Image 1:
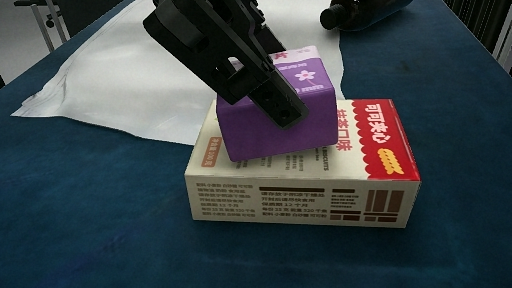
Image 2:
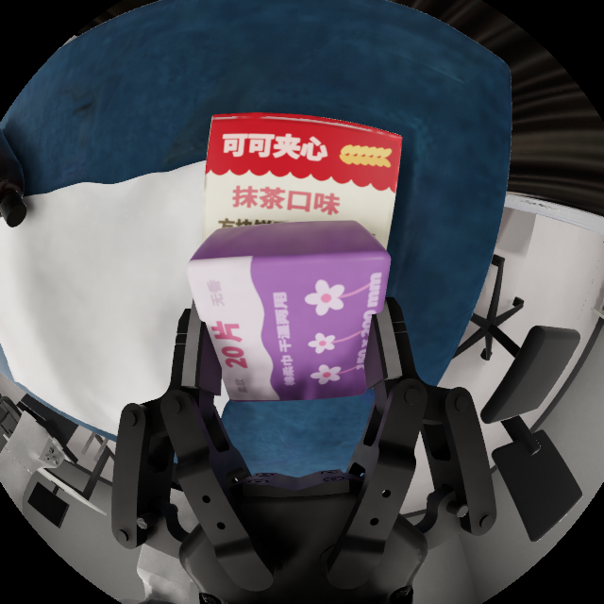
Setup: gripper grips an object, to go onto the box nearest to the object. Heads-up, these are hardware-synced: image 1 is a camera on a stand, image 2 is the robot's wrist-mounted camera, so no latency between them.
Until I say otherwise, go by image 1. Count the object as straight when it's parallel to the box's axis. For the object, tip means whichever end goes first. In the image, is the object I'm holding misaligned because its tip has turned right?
Yes

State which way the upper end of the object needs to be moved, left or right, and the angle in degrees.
Right, 7 degrees

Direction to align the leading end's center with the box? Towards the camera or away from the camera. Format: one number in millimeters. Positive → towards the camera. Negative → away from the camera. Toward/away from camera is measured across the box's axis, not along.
1.0

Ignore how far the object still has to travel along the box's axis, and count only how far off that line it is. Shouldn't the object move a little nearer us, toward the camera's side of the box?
Yes

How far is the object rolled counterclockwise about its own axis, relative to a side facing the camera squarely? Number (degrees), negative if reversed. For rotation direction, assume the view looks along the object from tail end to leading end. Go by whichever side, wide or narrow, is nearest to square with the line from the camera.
-1

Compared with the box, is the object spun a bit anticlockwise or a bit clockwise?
anticlockwise

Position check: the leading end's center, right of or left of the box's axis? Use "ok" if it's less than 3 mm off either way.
Left
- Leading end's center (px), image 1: (277, 125)
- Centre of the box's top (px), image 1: (298, 132)
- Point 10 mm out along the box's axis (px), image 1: (298, 121)
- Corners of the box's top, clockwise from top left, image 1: (212, 97), (392, 98), (423, 183), (181, 175)
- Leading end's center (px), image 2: (289, 292)
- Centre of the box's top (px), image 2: (292, 260)
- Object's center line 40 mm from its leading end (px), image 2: (288, 346)
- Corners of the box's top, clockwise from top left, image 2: (210, 113), (406, 136), (354, 376), (209, 363)
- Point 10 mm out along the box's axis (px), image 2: (292, 266)
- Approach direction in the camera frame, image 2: [-0.02, -0.43, 0.90]
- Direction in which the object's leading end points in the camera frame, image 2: [-0.03, -0.54, 0.84]
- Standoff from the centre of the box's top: 6.1 mm
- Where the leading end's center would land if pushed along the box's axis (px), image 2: (289, 288)
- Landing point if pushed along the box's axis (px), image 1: (277, 132)

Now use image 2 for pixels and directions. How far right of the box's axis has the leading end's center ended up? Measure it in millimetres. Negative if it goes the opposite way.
-0.7

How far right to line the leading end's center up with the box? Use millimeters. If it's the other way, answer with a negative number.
0.7
